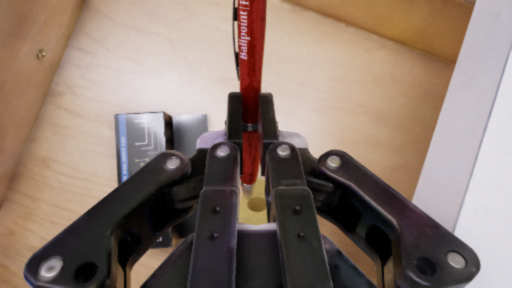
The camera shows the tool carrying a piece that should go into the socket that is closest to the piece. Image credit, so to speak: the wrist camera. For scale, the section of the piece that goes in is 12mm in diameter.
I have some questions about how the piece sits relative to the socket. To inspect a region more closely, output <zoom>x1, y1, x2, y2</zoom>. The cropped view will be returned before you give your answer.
<zoom>200, 130, 310, 240</zoom>
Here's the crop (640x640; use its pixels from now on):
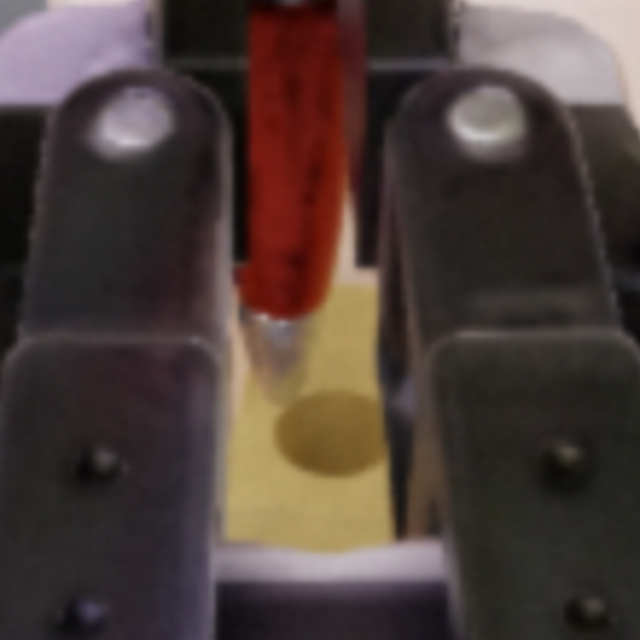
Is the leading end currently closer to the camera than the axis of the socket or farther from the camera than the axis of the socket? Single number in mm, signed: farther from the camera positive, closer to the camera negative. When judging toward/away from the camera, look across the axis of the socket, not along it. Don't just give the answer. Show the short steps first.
Leading end at [281, 397], socket at [335, 432]
Gap along the axis ≈ 7.6 mm
Pushed straight in, it lands at [281, 449]
Its miss has a component of 17.6 px closer to the camera
Scale that way ≈ 6.35 px/mm
Offset = 17.6 / 6.35 = 2.8 mm
Answer: -2.8
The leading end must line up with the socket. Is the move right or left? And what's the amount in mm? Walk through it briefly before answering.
Leading end at [281, 397], socket at [335, 432]
Gap along the axis ≈ 7.6 mm
Pushed straight in, it lands at [281, 449]
Its miss has a component of 53.5 px left
Scale that way ≈ 9.14 px/mm
Offset = 53.5 / 9.14 = 5.9 mm
Answer: Right, 5.9 mm
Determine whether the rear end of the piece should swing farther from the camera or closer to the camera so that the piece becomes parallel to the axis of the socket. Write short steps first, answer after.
If it were straight, the piece would be seen about 48° from end-on
It's seen about 46° from end-on
Its rear end leans 48 - 46 = 2° closer to the camera, so its leading end points farther from the camera
Answer: Farther
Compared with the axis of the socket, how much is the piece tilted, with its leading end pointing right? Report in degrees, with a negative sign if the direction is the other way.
-1
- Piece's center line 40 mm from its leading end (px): [286, 86]
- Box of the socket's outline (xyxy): [273, 390, 396, 476]
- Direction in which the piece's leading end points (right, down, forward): [-0.03, 0.83, 0.56]
